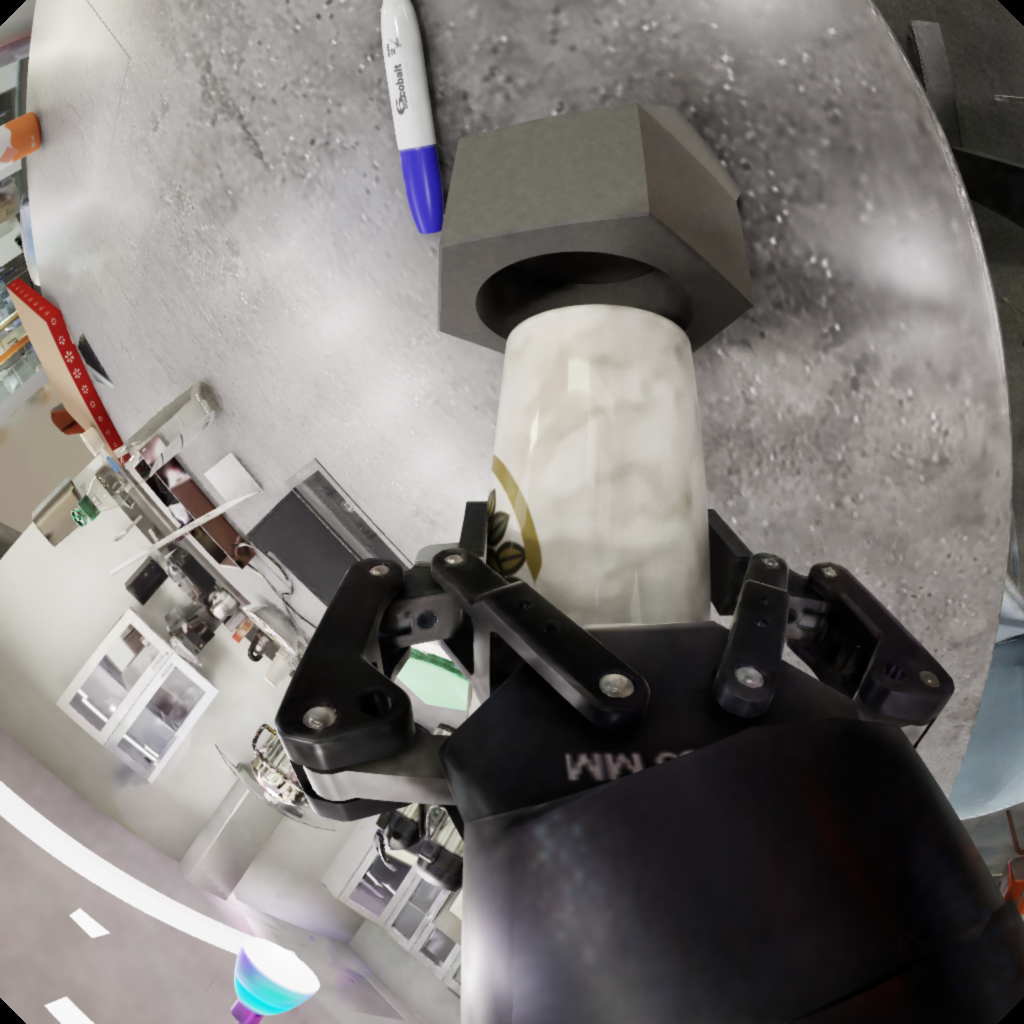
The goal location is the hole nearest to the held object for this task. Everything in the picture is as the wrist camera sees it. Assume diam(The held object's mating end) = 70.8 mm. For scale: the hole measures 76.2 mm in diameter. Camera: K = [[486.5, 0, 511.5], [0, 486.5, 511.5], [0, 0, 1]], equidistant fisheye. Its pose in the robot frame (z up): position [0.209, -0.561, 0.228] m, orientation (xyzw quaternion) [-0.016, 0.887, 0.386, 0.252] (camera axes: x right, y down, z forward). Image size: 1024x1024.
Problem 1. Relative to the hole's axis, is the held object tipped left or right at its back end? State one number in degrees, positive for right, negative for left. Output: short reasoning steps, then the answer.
Leading end at x=598, y=340
50 mm back along its center line: x=598, y=478
If it were straight, that would be at x=594, y=477
The difference has a component of 4.1 px right
At about 2.95 px/mm, that's 4.1 / 2.95 = 1.4 mm
Its back end leans asin(1.4 / 50) = 2° that way, so its leading end points left
So: 2

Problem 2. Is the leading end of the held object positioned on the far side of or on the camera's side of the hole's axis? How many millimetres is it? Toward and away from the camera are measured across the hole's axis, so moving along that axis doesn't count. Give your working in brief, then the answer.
Leading end at x=598, y=340, hole at x=584, y=314
Gap along the axis ≈ 6.9 mm
Pushed straight in, it lands at x=598, y=324
Its miss has a component of 9.5 px away from the camera
Scale that way ≈ 1.29 px/mm
Offset = 9.5 / 1.29 = 7.4 mm
So: Far side, 7.4 mm

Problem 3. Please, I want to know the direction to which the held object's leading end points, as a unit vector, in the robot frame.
[0.21, -0.67, -0.71]

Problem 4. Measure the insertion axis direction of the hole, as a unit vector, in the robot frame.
[0.20, -0.62, -0.75]

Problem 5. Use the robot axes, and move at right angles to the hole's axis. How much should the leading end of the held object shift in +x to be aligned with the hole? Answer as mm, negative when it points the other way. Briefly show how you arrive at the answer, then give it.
Move right ≈ -5.0 mm, along [-0.94, 0.10, -0.33]
Move away from the camera ≈ -7.4 mm, along [0.28, 0.77, -0.57]
x: -5.0 × -0.94 + -7.4 × 0.28 = 2.6 mm
So: 2.6

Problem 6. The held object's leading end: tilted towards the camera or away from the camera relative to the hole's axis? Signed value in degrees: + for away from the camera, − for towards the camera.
-3

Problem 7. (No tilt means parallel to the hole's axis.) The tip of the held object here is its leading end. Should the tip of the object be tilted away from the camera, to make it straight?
Yes

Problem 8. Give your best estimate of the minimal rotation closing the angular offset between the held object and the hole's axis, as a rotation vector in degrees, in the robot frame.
[4, 1, 0]

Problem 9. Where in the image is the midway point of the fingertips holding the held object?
x=589, y=519

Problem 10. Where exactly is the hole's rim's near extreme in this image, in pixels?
x=583, y=251

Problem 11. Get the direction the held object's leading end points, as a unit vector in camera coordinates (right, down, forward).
[0.03, -1.00, 0.03]
